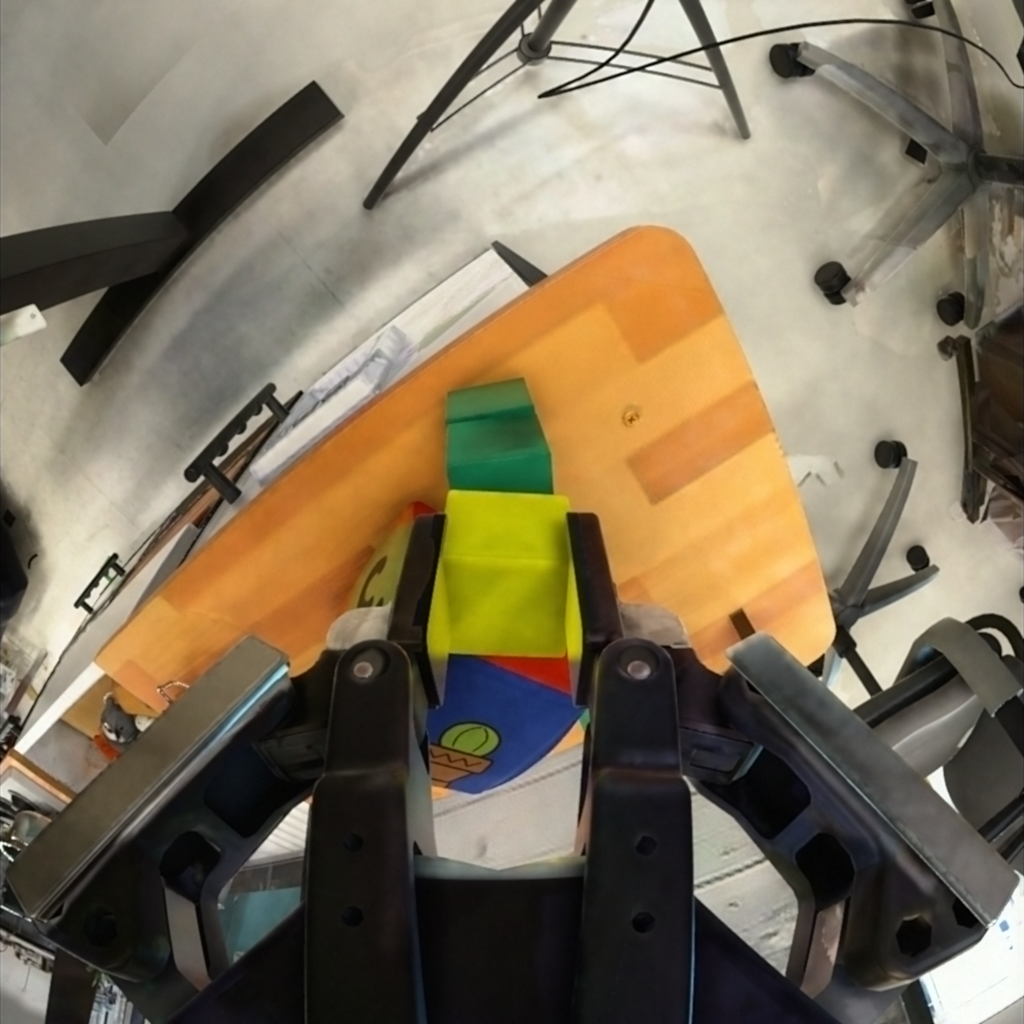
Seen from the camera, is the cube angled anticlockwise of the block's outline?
No
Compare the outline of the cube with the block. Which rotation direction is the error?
Clockwise
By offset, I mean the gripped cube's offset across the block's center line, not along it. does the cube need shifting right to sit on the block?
yes
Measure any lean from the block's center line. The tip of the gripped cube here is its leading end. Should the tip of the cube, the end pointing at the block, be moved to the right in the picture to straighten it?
No
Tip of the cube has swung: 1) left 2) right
2
